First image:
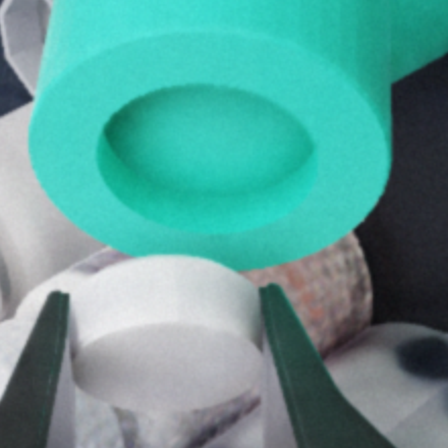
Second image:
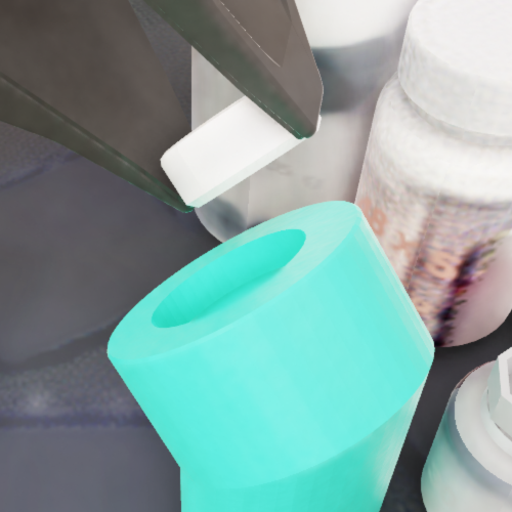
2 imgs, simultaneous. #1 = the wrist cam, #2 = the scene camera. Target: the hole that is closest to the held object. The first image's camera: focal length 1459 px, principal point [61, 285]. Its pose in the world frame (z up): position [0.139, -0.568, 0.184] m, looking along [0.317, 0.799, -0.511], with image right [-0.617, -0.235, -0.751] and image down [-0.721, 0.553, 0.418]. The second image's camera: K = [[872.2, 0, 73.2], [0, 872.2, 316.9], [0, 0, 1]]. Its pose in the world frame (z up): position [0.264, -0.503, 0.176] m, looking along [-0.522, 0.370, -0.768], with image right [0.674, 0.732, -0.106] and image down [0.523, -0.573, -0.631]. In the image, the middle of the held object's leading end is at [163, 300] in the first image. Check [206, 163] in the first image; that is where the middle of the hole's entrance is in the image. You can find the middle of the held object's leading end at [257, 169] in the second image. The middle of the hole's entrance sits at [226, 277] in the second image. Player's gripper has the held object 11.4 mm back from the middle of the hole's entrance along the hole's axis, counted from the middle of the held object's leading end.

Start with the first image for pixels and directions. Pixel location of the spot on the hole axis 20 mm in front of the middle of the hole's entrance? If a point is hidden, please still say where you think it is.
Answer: [194, 282]

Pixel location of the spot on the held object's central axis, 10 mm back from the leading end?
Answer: [166, 364]

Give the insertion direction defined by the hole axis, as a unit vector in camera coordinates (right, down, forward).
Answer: [0.13, -0.80, 0.59]

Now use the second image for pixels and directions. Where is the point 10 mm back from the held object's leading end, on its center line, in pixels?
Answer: [226, 121]

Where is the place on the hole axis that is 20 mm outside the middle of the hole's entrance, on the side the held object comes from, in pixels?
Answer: [165, 177]

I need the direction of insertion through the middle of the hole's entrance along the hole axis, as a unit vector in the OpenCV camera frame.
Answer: [0.54, 0.82, 0.21]

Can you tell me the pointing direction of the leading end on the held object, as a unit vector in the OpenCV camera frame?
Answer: [0.54, 0.84, 0.04]

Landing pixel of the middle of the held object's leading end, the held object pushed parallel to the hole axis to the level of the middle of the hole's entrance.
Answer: [288, 224]

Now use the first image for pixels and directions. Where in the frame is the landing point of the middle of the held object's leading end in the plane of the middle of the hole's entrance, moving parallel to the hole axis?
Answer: [170, 236]

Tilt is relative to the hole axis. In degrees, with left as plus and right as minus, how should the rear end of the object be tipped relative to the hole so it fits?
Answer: +8°

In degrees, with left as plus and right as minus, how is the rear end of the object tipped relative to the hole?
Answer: -8°

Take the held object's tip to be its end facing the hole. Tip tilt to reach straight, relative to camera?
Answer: 6° away from the camera.

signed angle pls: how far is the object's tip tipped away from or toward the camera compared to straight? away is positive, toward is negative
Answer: -6°

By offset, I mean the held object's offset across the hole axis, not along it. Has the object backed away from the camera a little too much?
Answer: Yes
